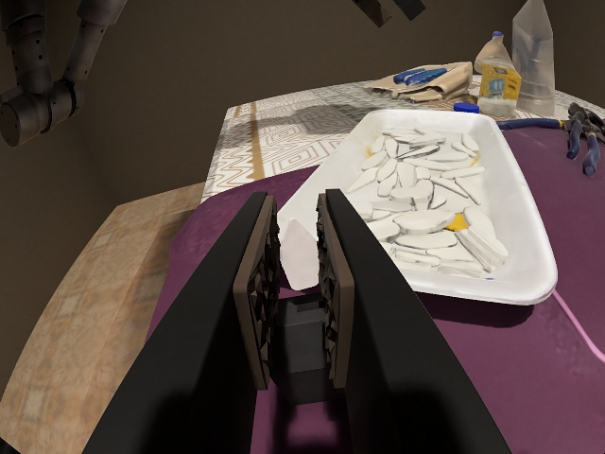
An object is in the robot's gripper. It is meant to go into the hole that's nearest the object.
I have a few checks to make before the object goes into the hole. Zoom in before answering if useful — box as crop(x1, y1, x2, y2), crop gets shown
crop(230, 200, 400, 370)
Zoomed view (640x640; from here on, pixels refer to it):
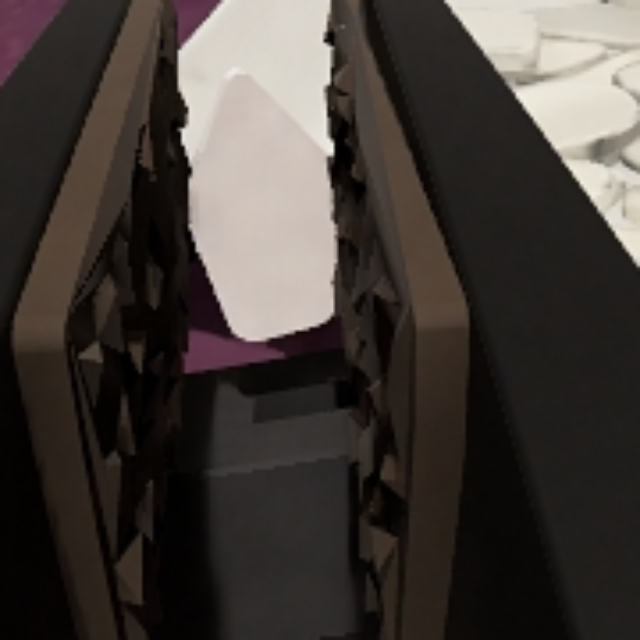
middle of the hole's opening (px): (336, 395)
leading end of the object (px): (283, 327)
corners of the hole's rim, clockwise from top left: (254, 395), (415, 367), (423, 393), (252, 424)
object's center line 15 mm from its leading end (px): (253, 149)
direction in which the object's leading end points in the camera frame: [0.16, 0.98, 0.13]
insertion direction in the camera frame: [0.19, 0.98, 0.11]
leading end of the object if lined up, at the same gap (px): (322, 319)
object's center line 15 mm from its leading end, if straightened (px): (247, 149)
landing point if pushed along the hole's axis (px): (298, 403)
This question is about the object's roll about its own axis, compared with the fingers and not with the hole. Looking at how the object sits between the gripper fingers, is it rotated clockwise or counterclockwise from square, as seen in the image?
Counterclockwise
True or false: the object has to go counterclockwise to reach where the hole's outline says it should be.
False.
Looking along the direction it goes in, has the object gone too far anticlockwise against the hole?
Yes
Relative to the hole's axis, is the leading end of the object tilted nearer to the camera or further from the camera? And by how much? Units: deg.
1 deg further
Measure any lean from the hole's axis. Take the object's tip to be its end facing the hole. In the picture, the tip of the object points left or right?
left
